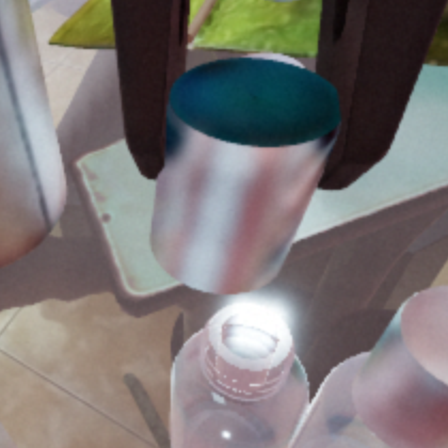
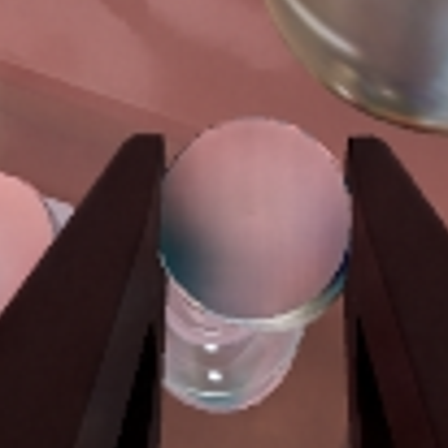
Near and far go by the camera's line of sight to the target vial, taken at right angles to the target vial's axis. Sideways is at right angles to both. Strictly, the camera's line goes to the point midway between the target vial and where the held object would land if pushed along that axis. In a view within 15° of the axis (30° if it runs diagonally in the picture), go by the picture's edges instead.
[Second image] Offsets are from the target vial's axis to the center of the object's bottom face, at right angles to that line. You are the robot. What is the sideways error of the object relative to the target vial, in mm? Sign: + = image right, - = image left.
+6 mm
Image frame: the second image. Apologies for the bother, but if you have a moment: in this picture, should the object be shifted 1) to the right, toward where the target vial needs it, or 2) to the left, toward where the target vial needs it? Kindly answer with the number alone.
2
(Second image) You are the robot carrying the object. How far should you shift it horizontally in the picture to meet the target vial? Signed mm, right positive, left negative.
-6 mm
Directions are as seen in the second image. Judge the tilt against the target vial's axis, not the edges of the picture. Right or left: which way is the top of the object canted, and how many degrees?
Left, 6 degrees
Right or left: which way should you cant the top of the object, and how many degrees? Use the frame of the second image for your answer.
Right, 6 degrees
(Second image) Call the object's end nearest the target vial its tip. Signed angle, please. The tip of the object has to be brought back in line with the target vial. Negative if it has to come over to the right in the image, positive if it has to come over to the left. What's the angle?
6°
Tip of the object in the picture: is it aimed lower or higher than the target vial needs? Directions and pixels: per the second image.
higher
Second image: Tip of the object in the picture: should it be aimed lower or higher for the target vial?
lower
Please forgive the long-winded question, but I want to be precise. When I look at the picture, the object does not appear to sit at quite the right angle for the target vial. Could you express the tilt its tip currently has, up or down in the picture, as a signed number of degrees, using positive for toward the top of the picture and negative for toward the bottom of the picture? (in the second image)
+5°
